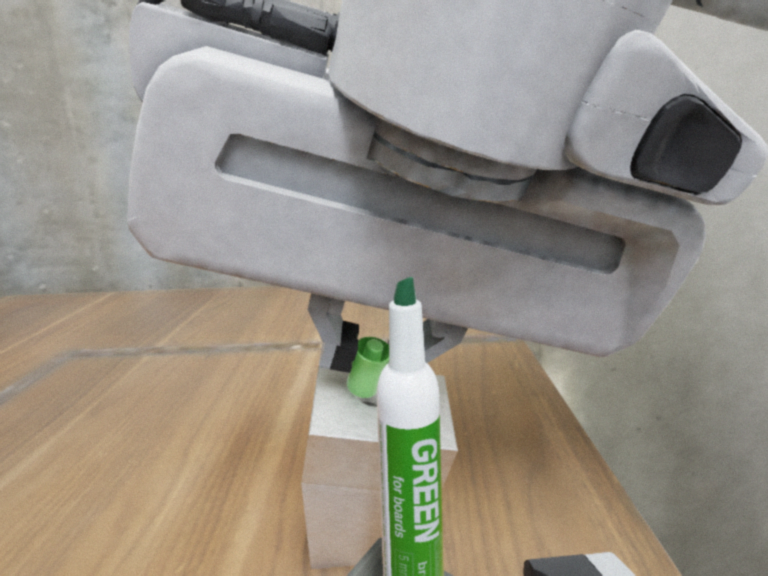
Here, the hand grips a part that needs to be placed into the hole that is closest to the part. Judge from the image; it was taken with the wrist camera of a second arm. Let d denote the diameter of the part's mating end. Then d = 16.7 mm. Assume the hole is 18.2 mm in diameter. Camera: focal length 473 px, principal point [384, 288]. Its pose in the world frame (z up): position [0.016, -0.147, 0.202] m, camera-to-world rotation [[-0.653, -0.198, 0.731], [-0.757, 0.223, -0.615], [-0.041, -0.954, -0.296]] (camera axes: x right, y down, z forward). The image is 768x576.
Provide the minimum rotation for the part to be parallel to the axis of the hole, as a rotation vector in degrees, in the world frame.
[-1, 4, 0]
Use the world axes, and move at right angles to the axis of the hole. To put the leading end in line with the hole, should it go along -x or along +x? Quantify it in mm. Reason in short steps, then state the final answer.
Move right ≈ 5.7 mm, along [-0.69, -0.68, -0.25]
Move to the far side ≈ 1.2 mm, along [0.64, -0.74, 0.23]
x: 5.7 × -0.69 + 1.2 × 0.64 = -3.2 mm
Final answer: 3.2 mm -x
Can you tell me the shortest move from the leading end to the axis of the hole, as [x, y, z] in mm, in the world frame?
[-3.2, -4.7, -1.2]
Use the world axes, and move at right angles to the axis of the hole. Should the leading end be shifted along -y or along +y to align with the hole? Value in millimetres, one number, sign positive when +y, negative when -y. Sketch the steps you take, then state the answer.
Move right ≈ 5.7 mm, along [-0.69, -0.68, -0.25]
Move to the far side ≈ 1.2 mm, along [0.64, -0.74, 0.23]
y: 5.7 × -0.68 + 1.2 × -0.74 = -4.8 mm
Final answer: -4.8
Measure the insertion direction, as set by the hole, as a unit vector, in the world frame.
[0.34, 0.00, -0.94]
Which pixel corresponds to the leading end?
[362, 385]
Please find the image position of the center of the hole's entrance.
[373, 392]
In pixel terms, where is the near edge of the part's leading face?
[359, 397]
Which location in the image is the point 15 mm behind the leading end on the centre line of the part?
[369, 363]
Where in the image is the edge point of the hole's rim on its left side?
[354, 388]
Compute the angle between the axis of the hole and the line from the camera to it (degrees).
46
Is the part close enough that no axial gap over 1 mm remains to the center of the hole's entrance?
No
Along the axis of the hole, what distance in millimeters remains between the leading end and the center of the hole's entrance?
3.8 mm
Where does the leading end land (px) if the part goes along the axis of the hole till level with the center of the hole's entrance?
[361, 391]
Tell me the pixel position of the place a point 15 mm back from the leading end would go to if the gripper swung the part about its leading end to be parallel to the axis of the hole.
[367, 362]
